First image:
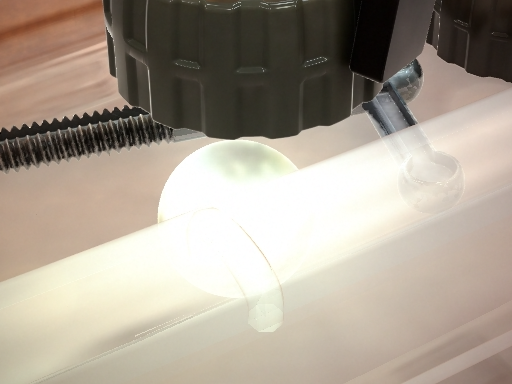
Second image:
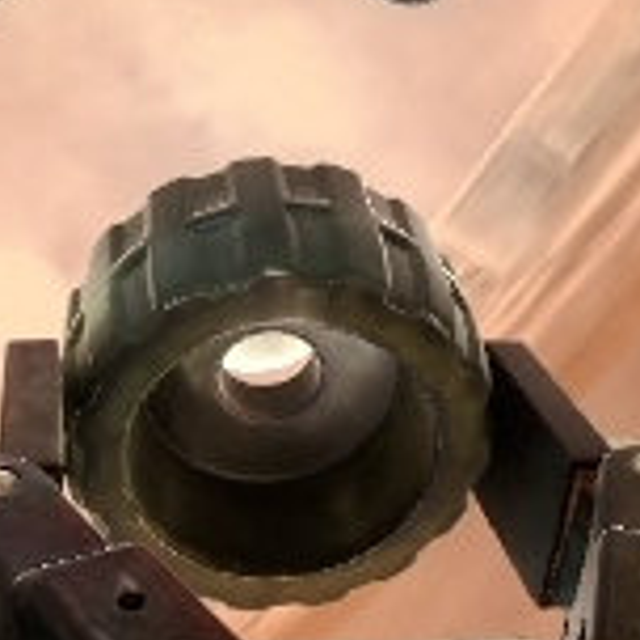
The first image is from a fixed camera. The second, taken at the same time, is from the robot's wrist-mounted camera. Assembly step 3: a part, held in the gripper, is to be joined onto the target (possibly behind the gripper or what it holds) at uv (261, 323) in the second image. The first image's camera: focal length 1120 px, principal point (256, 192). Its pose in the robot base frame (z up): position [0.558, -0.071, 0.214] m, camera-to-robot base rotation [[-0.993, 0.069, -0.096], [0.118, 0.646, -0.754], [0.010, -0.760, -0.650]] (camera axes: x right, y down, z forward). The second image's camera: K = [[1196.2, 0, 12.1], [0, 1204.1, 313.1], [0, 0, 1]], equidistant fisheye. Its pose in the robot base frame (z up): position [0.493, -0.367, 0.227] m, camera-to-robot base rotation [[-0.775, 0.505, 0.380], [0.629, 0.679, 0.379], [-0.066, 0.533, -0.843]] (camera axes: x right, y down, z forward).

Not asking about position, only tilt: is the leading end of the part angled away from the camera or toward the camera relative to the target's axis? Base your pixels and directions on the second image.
away
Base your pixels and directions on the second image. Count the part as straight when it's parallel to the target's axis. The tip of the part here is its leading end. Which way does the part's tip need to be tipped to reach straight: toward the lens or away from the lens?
Toward the lens, by 2°.
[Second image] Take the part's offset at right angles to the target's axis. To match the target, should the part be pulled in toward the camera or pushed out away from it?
Pushed out
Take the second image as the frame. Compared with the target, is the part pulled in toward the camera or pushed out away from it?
Pulled in
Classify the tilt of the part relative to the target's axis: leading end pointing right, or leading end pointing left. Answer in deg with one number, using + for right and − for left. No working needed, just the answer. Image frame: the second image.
2
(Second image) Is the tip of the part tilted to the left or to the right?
The tip is tilted to the right.
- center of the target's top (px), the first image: (237, 157)
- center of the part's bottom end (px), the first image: (249, 61)
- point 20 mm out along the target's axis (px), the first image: (236, 83)
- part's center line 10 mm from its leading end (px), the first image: (249, 21)
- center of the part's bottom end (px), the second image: (264, 340)
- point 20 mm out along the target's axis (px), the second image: (275, 393)
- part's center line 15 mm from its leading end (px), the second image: (272, 397)
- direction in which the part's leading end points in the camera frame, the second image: [0.10, -0.52, 0.85]
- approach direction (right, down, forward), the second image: [0.07, -0.53, 0.84]
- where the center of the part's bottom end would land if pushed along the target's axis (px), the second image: (251, 274)
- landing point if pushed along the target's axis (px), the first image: (249, 132)
